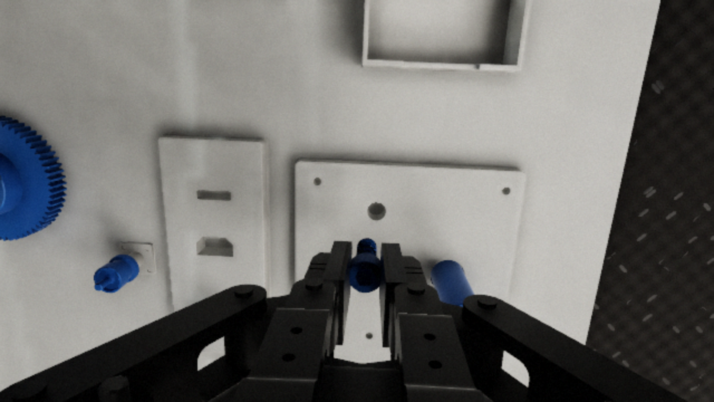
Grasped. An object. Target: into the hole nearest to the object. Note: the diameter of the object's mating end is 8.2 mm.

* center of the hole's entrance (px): [376, 211]
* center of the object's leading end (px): [366, 246]
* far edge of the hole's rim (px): [376, 220]
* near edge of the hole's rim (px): [376, 202]
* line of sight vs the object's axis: 23°
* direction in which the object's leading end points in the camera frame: [0.04, -0.29, 0.96]
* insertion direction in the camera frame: [0.03, -0.27, 0.96]
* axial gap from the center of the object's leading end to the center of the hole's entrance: 27.2 mm
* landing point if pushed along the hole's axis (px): [367, 226]
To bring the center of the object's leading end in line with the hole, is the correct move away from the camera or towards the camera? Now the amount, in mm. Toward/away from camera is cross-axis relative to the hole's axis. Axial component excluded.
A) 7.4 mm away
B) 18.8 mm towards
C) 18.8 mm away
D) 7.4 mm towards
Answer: D
